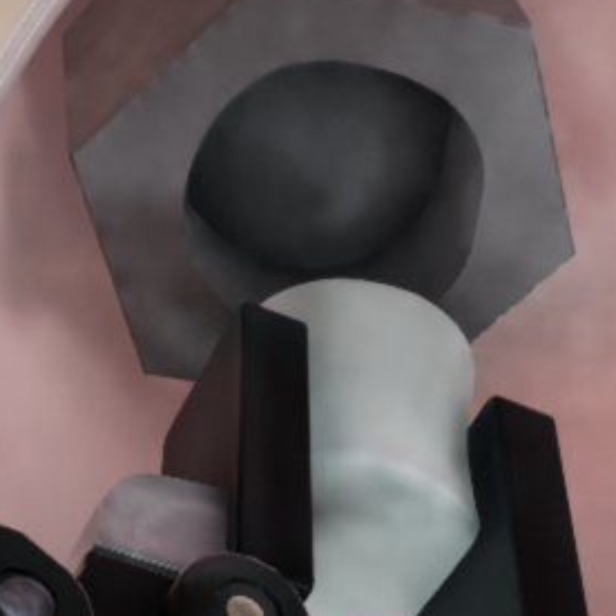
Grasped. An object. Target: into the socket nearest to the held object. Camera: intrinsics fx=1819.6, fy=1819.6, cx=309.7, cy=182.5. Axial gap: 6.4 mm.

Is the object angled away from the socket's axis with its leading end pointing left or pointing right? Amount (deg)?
Right, 12 deg
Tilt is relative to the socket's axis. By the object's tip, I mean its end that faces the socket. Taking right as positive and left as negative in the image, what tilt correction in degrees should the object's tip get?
-12°
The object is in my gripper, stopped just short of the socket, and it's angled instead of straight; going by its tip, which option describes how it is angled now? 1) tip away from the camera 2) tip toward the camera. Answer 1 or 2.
2
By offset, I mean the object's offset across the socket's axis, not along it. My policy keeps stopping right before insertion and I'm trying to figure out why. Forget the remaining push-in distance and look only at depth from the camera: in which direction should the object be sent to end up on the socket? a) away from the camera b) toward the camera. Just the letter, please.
b
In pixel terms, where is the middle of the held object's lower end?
[345, 364]
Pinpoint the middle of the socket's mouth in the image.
[331, 207]
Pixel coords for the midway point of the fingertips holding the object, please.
[359, 422]
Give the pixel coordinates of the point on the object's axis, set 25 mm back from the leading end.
[341, 536]
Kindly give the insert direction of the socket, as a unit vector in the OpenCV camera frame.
[-0.14, -0.46, 0.87]
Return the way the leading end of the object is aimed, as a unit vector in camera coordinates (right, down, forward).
[0.03, -0.62, 0.78]
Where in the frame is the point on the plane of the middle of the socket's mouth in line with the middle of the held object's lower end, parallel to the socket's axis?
[336, 333]
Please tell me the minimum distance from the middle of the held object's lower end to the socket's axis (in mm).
16.7 mm
